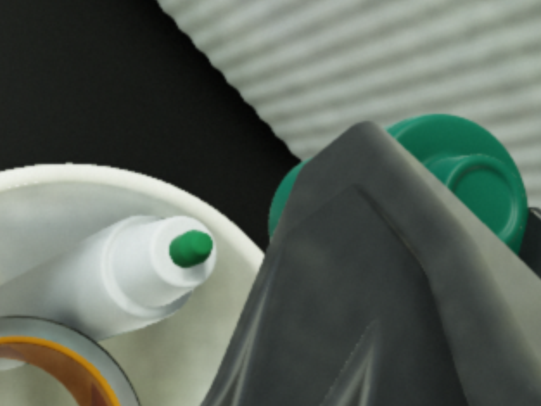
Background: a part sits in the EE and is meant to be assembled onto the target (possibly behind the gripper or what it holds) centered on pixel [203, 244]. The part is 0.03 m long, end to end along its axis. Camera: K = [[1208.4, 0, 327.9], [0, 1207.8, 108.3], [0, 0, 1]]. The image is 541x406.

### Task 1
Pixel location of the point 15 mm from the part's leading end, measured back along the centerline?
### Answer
(401, 214)
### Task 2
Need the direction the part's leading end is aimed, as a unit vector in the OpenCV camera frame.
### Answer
[-0.46, 0.18, 0.87]
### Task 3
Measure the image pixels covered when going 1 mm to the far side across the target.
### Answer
6.3
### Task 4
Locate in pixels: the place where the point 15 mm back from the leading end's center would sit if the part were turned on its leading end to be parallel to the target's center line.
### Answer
(402, 216)
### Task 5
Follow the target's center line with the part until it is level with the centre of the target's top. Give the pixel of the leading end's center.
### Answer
(193, 251)
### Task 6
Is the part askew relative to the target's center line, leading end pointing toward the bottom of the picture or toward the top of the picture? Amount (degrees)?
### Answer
1 degree down
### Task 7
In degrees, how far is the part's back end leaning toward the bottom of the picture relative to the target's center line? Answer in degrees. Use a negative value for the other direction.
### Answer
-1
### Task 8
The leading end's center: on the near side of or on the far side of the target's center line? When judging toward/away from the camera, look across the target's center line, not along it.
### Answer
near side
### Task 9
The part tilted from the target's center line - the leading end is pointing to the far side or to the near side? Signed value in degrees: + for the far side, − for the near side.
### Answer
0
